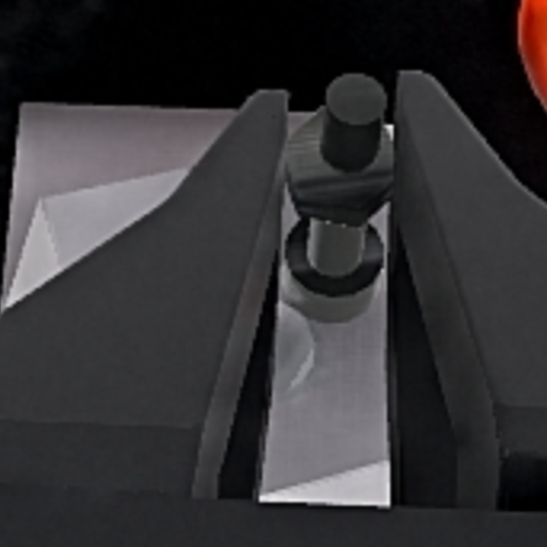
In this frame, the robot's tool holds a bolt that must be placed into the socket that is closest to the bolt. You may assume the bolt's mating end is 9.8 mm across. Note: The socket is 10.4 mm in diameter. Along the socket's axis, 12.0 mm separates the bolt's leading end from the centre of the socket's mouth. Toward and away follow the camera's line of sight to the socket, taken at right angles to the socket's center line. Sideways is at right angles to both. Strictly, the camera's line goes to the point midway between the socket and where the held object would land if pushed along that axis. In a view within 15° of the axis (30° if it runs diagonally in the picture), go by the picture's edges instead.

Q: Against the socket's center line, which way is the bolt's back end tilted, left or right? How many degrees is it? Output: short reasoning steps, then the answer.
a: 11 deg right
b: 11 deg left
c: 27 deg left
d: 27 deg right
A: Leading end at [330, 282]
30 mm back along its center line: [352, 115]
If it were straight, that would be at [415, 135]
The difference has a component of 64.0 px left
At about 11.45 px/mm, that's 64.0 / 11.45 = 5.6 mm
Its back end leans asin(5.6 / 30) = 11° that way, so its leading end points right
=> b
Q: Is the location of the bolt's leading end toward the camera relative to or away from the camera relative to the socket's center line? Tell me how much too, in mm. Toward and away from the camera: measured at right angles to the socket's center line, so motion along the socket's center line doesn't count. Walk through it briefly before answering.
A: Leading end at [330, 282], socket at [265, 345]
Gap along the axis ≈ 12.0 mm
Pushed straight in, it lands at [301, 333]
Its miss has a component of 28.6 px away from the camera
Scale that way ≈ 8.96 px/mm
Offset = 28.6 / 8.96 = 3.2 mm
=> 3.2 mm away
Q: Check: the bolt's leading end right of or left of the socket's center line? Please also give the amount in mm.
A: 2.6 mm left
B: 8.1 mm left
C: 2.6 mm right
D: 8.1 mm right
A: C
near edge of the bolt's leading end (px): [308, 322]
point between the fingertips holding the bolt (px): [338, 137]
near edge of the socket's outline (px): [242, 386]
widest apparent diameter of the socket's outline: 101 px
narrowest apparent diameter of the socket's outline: 91 px
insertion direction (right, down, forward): [-0.26, 0.60, 0.75]
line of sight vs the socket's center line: 27 deg
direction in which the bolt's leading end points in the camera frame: [-0.08, 0.66, 0.75]
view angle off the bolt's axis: 29 deg
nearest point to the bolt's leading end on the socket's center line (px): [293, 294]
